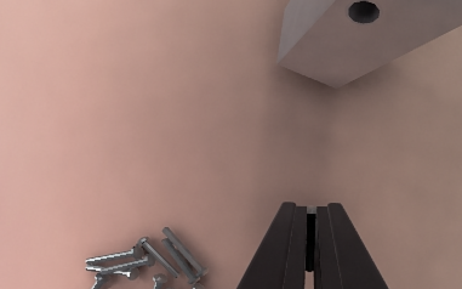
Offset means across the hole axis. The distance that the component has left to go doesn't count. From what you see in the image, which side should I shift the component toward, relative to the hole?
The right
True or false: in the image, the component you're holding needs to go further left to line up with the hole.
False
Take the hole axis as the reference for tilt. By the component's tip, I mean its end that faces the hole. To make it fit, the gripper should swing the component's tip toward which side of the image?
Right
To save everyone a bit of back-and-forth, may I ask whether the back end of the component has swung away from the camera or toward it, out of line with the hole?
Away
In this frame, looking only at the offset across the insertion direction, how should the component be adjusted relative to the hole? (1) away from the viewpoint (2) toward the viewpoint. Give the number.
2
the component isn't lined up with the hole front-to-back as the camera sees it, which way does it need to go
forward, toward the camera
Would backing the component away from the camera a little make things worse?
Yes
